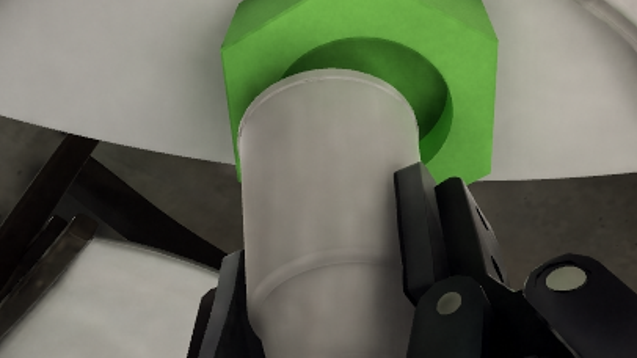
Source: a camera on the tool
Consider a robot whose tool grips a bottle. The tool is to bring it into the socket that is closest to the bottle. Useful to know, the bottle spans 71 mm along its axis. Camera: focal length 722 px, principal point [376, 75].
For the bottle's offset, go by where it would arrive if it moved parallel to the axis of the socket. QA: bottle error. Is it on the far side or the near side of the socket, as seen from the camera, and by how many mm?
Far side, 3 mm
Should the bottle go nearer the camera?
Yes
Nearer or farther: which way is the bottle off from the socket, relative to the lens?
Farther
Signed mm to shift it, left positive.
-8 mm
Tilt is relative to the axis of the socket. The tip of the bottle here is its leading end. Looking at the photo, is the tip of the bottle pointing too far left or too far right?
It's pointing too far left.
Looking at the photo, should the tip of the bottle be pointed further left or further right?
It should be pointed further right.
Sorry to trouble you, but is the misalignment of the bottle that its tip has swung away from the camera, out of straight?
No
